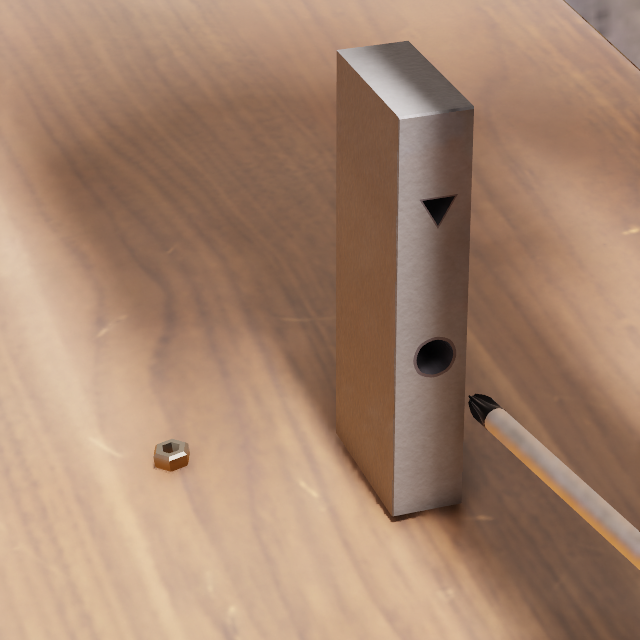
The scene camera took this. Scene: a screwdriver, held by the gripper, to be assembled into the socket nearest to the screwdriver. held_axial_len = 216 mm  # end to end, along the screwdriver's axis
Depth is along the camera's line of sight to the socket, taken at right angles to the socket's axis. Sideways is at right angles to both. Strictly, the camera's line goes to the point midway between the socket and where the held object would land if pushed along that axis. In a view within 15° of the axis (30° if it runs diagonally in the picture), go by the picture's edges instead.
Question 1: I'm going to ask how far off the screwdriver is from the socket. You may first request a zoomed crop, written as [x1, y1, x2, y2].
[380, 310, 540, 470]
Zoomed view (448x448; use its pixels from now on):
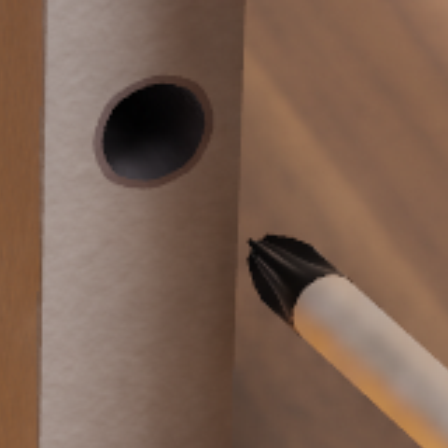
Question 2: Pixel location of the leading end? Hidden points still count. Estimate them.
[258, 247]
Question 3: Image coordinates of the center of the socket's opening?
[153, 132]
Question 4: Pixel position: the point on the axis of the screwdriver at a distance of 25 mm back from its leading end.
[410, 387]
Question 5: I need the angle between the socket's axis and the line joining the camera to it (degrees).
36 deg
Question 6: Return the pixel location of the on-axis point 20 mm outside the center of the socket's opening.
[242, 246]
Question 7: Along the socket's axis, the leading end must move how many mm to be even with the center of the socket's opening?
9.8 mm
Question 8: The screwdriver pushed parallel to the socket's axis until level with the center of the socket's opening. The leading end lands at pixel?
[215, 192]
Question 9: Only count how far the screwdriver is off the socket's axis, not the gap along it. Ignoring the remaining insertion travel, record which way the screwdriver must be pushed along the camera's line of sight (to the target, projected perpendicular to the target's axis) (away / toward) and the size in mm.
Toward, 9.0 mm
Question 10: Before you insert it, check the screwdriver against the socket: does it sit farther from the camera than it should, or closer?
Farther
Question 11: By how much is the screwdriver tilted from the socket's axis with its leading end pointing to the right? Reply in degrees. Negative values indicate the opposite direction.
-6
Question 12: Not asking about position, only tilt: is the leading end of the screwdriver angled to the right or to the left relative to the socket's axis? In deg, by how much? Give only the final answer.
Left, 6 deg
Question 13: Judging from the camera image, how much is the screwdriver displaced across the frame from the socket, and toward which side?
1.0 mm toward the right
